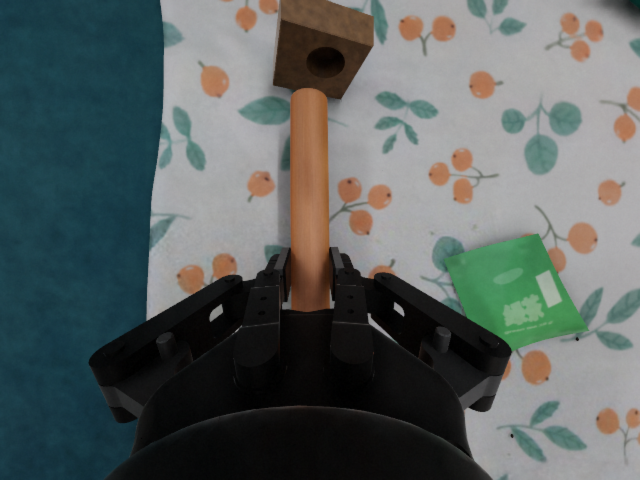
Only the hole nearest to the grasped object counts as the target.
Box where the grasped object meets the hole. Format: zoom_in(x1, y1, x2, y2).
zoom_in(170, 0, 420, 250)
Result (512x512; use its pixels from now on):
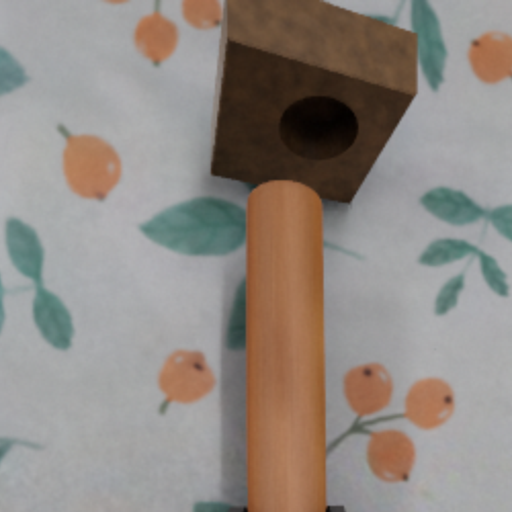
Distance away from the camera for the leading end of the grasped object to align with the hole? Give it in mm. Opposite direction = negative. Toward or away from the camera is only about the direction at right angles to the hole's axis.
-2
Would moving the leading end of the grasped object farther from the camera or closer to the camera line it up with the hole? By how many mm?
2 mm closer
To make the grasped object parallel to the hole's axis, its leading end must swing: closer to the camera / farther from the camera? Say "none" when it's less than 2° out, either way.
none
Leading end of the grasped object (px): [284, 204]
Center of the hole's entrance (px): [318, 130]
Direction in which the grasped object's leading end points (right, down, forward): [-0.01, -1.00, 0.01]
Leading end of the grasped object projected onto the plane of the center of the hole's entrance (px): [284, 135]
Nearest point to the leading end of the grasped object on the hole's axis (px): [318, 200]
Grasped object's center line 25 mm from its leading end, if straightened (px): [284, 275]
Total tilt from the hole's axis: 1°
